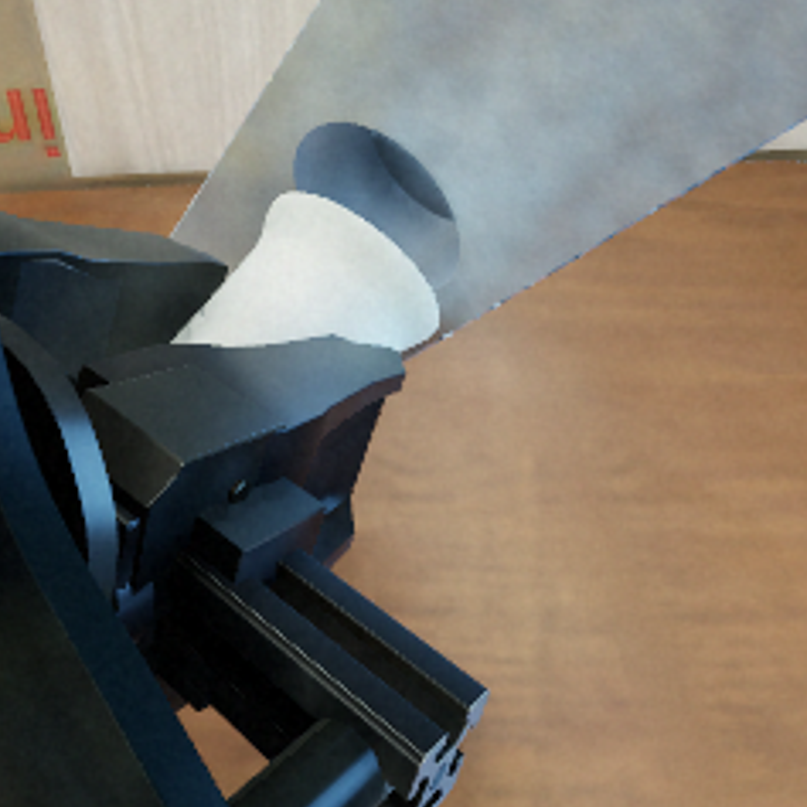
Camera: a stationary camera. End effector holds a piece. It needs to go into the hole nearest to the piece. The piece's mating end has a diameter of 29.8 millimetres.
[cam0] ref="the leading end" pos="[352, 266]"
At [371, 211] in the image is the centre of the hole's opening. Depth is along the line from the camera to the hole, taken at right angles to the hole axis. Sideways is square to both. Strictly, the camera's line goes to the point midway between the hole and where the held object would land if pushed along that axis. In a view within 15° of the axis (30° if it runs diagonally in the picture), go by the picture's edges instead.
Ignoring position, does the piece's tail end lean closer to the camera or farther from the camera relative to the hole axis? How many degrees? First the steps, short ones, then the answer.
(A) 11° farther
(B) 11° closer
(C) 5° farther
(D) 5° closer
Leading end at [352, 266]
10 mm back along its center line: [311, 315]
If it were straight, that would be at [309, 305]
The difference has a component of 6.7 px farther from the camera
At about 3.6 px/mm, that's 6.7 / 3.6 = 1.9 mm
Its tail end leans asin(1.9 / 10) = 11° that way, so its leading end points closer to the camera
Answer: A
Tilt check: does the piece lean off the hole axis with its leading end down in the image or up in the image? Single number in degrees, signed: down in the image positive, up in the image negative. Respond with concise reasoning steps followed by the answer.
Leading end at [352, 266]
10 mm back along its center line: [311, 315]
If it were straight, that would be at [309, 305]
The difference has a component of 9.0 px down in the image
At about 7.11 px/mm, that's 9.0 / 7.11 = 1.3 mm
Its tail end leans asin(1.3 / 10) = 7° that way, so its leading end points up in the image
Answer: -7
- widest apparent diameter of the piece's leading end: 205 px
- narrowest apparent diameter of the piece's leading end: 81 px
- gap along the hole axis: 9.8 mm
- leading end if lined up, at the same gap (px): [332, 246]
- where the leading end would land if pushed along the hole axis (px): [391, 230]
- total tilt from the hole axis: 13°
